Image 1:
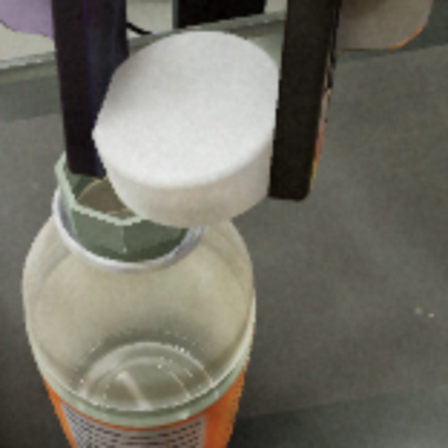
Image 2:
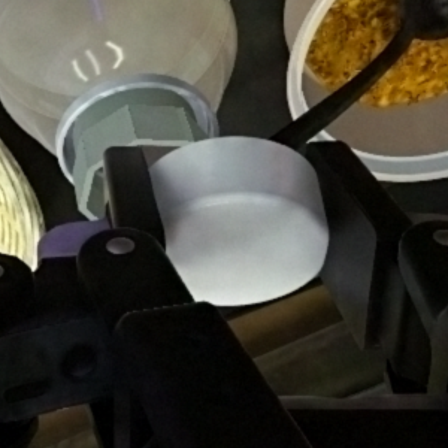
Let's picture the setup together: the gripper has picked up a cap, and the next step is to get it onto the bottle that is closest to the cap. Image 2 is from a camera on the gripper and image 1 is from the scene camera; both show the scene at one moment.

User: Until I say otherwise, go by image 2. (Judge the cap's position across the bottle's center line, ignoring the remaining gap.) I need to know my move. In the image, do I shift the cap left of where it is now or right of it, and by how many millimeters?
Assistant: Left of it, 13.2 mm
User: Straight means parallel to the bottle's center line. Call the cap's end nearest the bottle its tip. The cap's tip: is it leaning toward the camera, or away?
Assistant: toward
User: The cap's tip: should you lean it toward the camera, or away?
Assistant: away
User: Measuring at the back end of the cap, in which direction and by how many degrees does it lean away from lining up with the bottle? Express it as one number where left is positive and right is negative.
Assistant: +11°
